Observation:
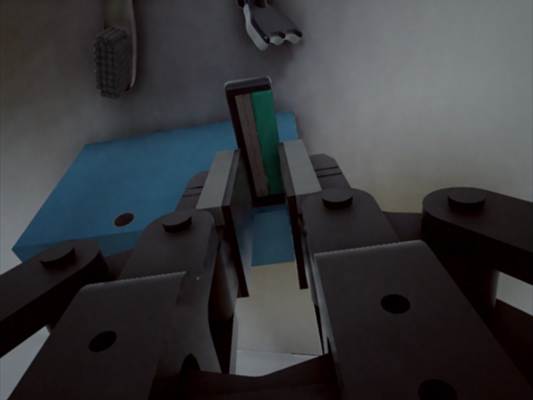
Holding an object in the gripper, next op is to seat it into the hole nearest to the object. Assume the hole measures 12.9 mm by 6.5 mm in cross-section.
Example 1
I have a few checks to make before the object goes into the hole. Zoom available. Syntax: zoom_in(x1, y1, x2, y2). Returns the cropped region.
zoom_in(170, 80, 330, 240)
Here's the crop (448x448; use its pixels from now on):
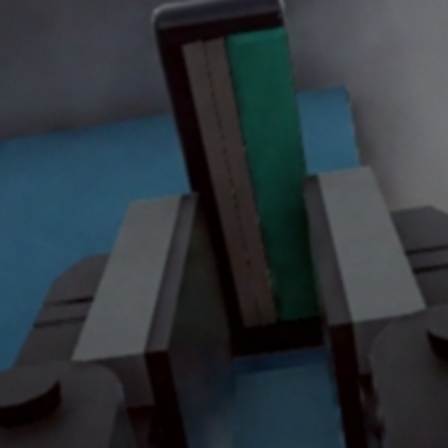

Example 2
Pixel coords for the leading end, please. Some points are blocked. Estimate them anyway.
(276, 324)

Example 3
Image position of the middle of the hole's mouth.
(277, 332)

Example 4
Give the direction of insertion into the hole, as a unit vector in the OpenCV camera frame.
[0.17, 0.77, 0.62]

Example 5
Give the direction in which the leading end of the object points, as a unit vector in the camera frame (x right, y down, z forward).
[0.14, 0.69, 0.71]

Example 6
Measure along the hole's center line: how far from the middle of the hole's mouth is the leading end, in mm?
1.0 mm

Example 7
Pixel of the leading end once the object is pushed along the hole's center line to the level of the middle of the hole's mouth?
(278, 330)

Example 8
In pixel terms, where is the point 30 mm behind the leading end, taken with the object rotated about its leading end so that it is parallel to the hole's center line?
(224, 73)

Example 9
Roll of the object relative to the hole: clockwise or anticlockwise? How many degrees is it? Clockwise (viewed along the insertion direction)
anticlockwise, 1 degree

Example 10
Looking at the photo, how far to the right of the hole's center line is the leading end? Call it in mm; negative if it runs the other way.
+0.1

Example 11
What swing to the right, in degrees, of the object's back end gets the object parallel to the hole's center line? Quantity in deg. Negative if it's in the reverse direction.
-1

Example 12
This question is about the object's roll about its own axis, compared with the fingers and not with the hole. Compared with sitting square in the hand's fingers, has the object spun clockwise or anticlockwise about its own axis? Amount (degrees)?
clockwise, 1 degree

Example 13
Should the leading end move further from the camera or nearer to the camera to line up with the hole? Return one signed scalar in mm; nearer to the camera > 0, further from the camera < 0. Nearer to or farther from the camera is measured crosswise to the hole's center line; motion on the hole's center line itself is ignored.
+0.3

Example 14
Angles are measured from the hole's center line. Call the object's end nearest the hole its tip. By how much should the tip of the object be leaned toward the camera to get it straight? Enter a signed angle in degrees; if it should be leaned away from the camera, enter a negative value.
7°

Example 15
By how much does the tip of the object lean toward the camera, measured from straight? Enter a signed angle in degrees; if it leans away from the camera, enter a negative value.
-7°

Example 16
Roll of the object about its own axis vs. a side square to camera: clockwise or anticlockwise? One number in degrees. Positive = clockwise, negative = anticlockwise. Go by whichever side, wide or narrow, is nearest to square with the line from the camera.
+4
